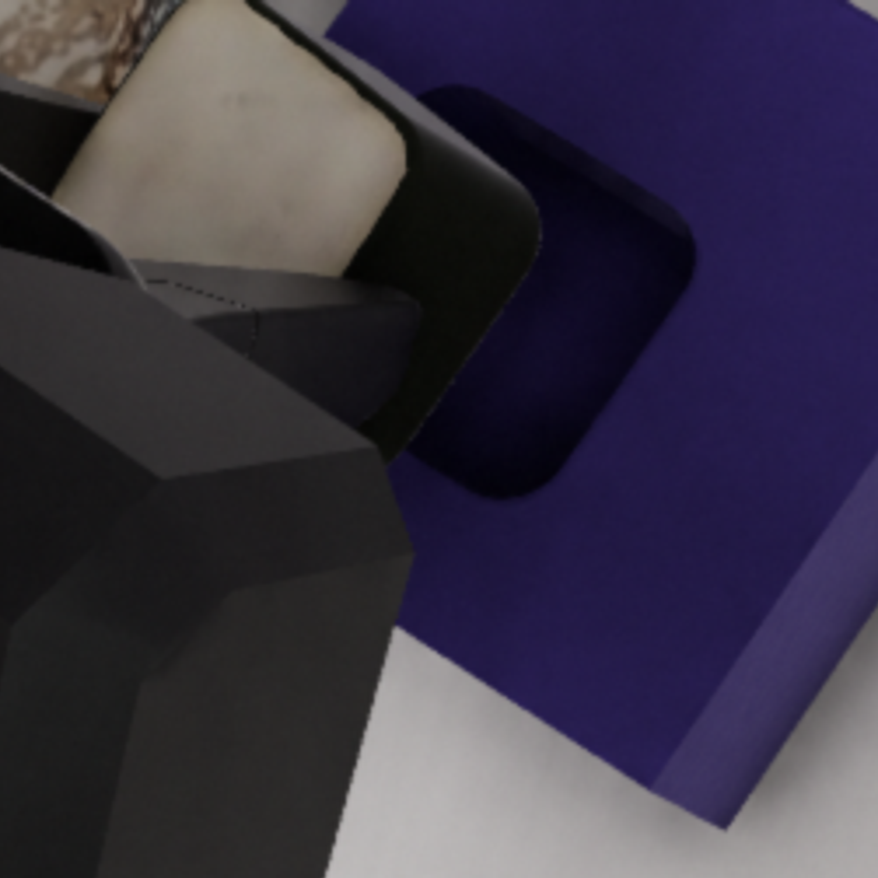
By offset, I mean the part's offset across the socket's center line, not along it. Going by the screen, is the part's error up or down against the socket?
The error is down on the screen.

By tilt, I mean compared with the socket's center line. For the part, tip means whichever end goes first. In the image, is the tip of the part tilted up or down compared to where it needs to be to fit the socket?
up

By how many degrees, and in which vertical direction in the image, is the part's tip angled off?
2° up

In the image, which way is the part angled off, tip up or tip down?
Tip up

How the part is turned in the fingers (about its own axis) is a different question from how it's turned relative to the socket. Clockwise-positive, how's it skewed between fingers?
+6°

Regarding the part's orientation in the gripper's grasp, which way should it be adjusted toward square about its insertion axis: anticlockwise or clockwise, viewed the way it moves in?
Anticlockwise

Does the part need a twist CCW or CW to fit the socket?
It needs a 6° twist CCW.

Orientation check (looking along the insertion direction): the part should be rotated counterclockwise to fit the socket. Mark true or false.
True

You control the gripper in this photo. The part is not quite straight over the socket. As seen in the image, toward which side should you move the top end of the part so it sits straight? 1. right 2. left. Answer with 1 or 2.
1

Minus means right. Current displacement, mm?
10.8 mm

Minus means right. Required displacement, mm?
-10.8 mm

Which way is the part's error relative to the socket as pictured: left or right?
Left
